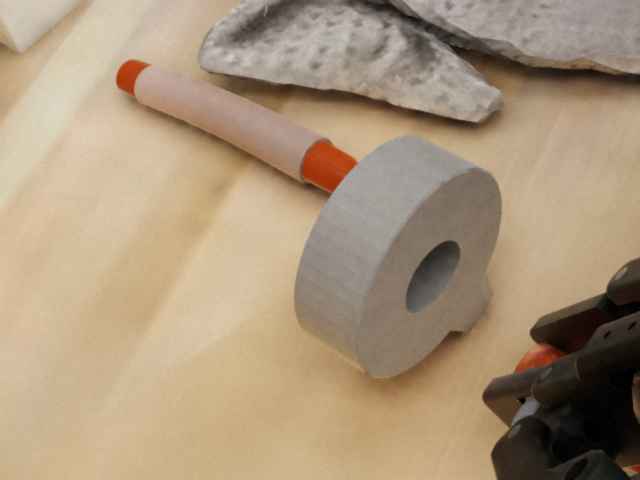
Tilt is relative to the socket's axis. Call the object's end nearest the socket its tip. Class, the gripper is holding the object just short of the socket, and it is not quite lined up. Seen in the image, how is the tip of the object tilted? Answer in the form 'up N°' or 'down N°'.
down 3°
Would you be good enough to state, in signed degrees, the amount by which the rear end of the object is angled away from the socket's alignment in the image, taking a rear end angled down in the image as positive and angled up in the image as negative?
-3°
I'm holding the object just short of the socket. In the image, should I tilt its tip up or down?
Up
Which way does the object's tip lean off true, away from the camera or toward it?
Away
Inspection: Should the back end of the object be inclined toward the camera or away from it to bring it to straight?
The back end should be inclined 5° away from the camera.
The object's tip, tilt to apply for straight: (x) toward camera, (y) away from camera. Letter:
x
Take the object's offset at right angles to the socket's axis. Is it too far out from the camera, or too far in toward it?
Too far out from the camera, 10.4 mm.
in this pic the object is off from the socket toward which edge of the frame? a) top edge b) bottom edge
b
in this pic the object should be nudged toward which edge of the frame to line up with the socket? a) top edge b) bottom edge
a
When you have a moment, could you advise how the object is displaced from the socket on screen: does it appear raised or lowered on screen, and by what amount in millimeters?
Lowered, 9.5 mm
